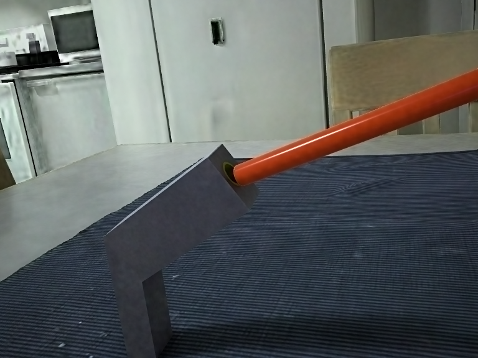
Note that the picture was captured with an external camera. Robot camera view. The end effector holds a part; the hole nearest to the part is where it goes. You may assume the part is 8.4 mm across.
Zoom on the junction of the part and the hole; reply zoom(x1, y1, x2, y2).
zoom(180, 120, 280, 220)
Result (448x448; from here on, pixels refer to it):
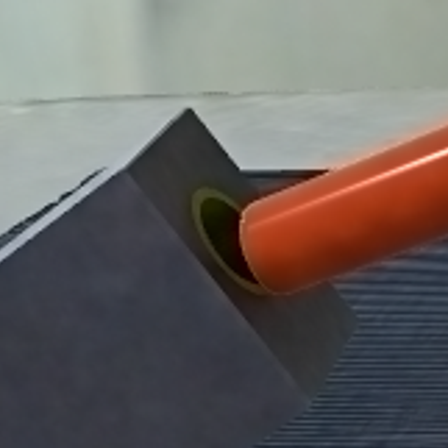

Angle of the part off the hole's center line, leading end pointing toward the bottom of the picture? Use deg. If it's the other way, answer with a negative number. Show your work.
Leading end at (267, 249)
10 mm back along its center line: (365, 212)
If it were straight, that would be at (356, 186)
The difference has a component of 25.9 px toward the bottom of the picture
At about 12.03 px/mm, that's 25.9 / 12.03 = 2.2 mm
Its rear end leans asin(2.2 / 10) = 13° that way, so its leading end points toward the top of the picture
So: -13

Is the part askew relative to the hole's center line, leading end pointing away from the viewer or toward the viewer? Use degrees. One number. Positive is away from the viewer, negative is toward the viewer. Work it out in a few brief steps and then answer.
If it were straight, the part would be seen about 66° from end-on
It's seen about 60° from end-on
Its rear end leans 66 - 60 = 6° toward the viewer, so its leading end points away from the viewer
So: 6

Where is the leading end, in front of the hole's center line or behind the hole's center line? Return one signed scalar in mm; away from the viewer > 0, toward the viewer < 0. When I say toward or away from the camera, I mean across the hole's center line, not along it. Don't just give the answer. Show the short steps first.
Leading end at (267, 249), hole at (235, 240)
Gap along the axis ≈ 3.6 mm
Pushed straight in, it lands at (236, 272)
Its miss has a component of 17.7 px toward the viewer
Scale that way ≈ 4.87 px/mm
Offset = 17.7 / 4.87 = 3.6 mm
So: -3.6

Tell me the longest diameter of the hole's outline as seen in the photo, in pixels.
103

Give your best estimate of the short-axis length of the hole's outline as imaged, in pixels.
43

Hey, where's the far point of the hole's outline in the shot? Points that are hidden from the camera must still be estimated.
(252, 228)

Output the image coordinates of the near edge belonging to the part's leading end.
(246, 263)

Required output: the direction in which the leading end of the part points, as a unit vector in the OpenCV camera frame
[-0.81, 0.31, 0.50]

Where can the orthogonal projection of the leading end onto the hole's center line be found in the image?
(266, 218)
